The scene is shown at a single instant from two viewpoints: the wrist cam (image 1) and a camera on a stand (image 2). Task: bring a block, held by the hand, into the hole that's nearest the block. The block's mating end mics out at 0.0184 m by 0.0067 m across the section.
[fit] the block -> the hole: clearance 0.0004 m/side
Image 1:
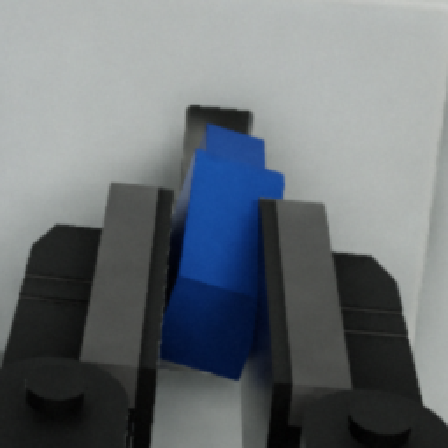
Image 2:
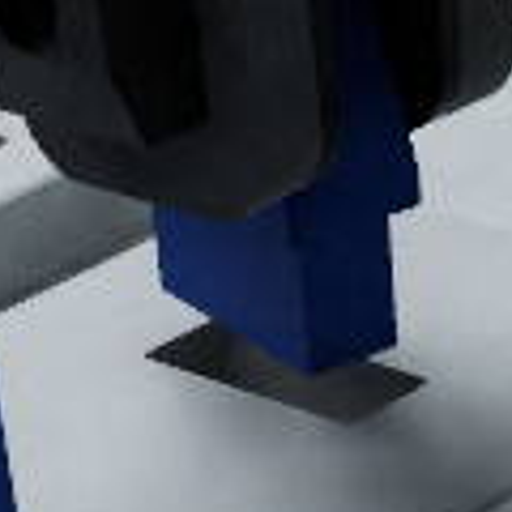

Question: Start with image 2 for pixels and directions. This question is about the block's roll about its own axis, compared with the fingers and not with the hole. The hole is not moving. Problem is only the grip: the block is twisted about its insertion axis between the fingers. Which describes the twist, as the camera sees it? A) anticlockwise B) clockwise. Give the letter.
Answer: B
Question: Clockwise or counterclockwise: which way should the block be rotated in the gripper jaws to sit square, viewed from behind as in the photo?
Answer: Counterclockwise
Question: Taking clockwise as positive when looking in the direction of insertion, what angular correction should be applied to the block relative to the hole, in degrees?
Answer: -14°
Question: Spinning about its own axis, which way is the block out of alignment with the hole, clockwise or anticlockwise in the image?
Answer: It's out clockwise.
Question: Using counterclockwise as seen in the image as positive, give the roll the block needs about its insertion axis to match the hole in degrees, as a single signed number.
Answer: 14
